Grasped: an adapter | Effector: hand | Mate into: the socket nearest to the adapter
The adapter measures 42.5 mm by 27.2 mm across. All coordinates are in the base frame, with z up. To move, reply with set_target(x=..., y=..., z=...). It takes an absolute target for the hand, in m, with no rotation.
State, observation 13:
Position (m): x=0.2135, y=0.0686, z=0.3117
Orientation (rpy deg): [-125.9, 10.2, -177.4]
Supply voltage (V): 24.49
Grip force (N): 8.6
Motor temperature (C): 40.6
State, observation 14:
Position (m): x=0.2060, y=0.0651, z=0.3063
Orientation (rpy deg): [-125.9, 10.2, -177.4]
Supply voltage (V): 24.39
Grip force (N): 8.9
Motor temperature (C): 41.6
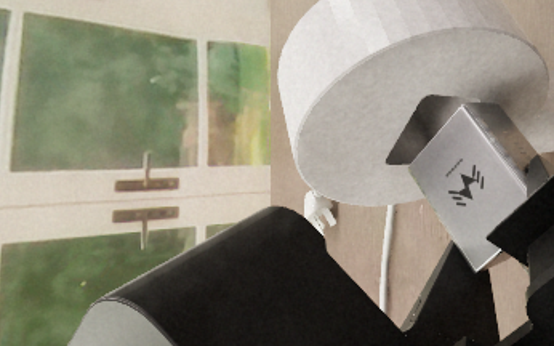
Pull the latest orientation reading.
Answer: [-125.9, 10.2, -177.4]
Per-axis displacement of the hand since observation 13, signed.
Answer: x=-0.0075, y=-0.0035, z=-0.0054
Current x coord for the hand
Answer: 0.2060 m
